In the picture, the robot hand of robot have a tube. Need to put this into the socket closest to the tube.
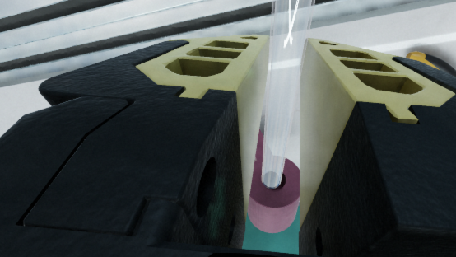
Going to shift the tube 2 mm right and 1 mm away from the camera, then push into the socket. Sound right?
Not yet. Tilt the tube's tail end 5 degrees away from the camera, pivoting on its leading end. Then make that move, and guide it straight in.
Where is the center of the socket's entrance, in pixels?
(274, 179)
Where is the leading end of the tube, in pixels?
(271, 179)
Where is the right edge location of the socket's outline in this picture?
(285, 180)
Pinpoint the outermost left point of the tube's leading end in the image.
(261, 178)
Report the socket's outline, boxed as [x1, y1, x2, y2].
[262, 169, 285, 189]
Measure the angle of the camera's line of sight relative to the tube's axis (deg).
25 degrees
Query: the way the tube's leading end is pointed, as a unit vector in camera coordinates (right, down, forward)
[-0.05, 0.67, 0.74]
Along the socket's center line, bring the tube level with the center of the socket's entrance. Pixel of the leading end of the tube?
(271, 180)
